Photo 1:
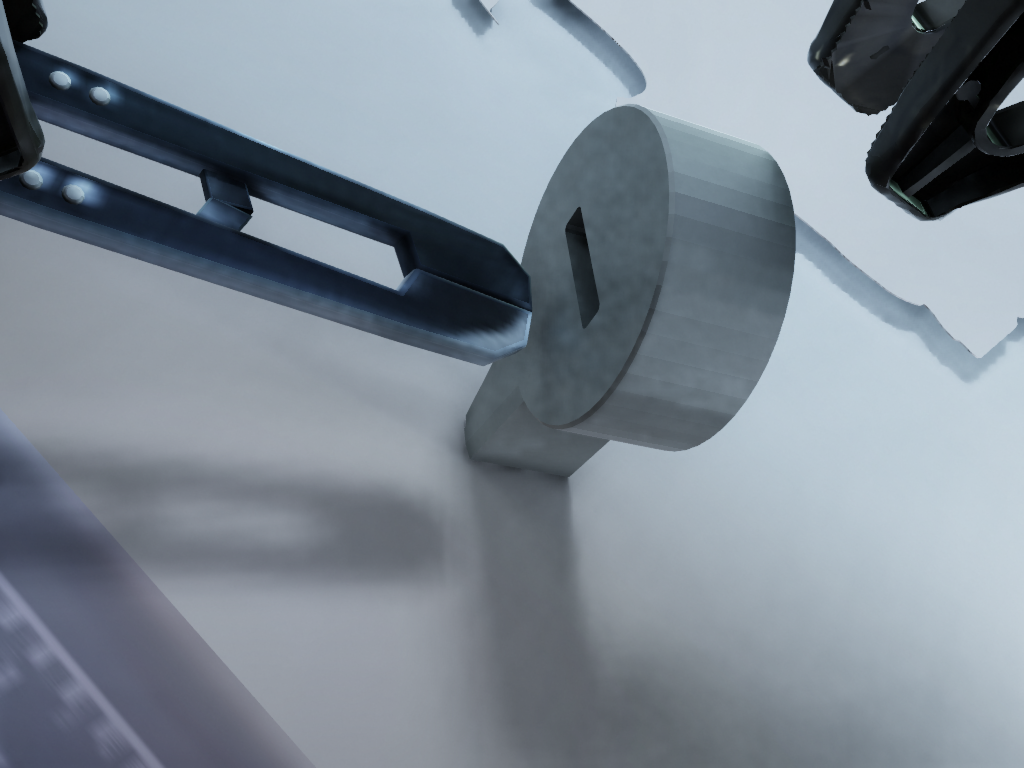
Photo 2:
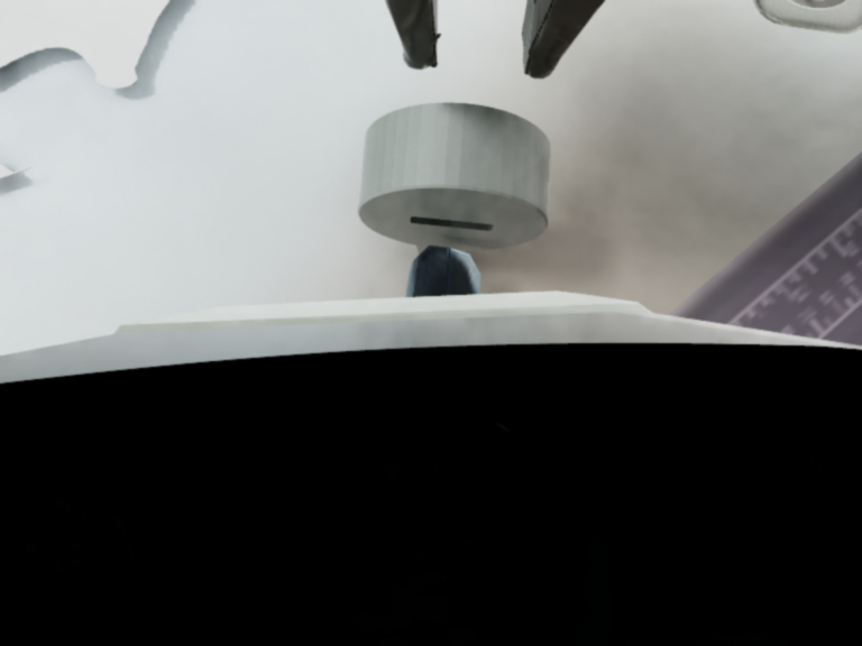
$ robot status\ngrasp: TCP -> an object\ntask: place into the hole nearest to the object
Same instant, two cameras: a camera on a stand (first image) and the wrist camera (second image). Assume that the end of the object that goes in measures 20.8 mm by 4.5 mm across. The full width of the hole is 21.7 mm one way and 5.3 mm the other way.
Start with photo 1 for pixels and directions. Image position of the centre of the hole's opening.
[581, 265]

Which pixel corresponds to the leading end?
[526, 316]

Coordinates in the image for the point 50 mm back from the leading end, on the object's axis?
[218, 204]

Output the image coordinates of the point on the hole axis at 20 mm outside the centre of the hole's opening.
[458, 233]

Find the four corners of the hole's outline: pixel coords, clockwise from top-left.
[579, 203], [600, 308], [583, 331], [564, 227]

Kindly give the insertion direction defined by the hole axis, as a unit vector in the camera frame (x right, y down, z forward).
[0.90, 0.19, 0.38]

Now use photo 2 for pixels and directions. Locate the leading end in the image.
[447, 249]

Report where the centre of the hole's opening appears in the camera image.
[451, 223]

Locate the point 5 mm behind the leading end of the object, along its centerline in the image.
[446, 265]

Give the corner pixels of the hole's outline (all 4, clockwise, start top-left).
[411, 216], [494, 224], [490, 231], [410, 222]

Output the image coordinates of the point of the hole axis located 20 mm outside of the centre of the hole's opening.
[446, 298]

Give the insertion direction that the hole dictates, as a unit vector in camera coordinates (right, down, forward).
[0.07, -0.98, 0.16]

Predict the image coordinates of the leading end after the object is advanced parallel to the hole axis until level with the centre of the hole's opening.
[448, 237]

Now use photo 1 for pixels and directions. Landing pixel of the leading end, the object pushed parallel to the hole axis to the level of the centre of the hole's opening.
[545, 321]

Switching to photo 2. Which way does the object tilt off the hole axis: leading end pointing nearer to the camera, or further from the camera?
further

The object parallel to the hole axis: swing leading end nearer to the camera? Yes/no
yes

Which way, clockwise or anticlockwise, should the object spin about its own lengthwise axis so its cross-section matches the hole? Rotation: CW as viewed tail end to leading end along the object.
anticlockwise

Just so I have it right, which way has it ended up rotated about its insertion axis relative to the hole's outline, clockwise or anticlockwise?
Clockwise

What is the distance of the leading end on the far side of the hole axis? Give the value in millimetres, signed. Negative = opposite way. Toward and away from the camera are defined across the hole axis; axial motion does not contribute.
12.4

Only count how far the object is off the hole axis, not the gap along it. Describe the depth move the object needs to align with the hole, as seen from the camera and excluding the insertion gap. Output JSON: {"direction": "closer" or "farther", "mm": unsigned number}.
{"direction": "closer", "mm": 12.4}

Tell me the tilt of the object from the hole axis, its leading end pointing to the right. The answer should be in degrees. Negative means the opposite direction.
0
